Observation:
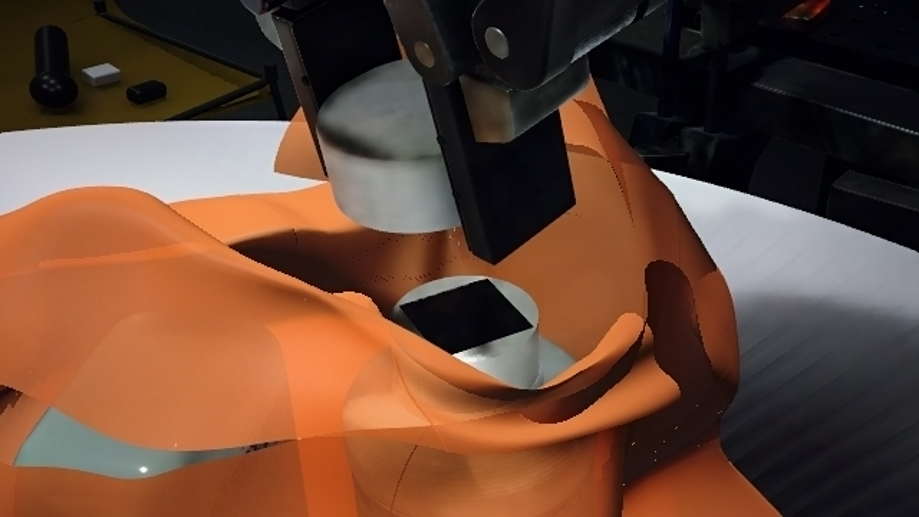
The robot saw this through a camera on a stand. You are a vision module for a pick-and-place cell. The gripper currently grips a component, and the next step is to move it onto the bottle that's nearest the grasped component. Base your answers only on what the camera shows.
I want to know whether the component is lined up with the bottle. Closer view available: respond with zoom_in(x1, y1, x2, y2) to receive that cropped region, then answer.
zoom_in(270, 30, 710, 470)
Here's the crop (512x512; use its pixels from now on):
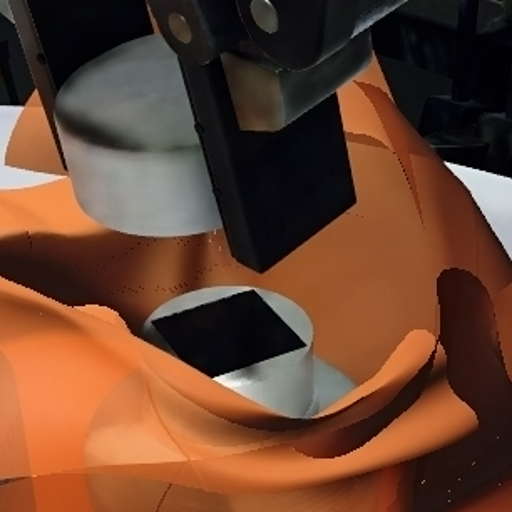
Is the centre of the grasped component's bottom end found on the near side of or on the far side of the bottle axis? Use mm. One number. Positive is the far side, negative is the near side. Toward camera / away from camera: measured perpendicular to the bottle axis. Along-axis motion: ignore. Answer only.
0
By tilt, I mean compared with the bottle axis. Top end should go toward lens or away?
away
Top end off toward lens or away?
toward
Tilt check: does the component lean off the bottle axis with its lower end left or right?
Right
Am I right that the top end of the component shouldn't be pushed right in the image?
No
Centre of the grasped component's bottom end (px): (191, 166)
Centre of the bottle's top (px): (226, 333)
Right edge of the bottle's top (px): (313, 328)
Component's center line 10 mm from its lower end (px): (180, 113)
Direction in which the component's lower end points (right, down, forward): [0.15, 0.79, 0.59]
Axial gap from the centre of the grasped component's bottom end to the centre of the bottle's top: 34 mm
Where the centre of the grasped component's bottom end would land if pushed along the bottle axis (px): (202, 334)
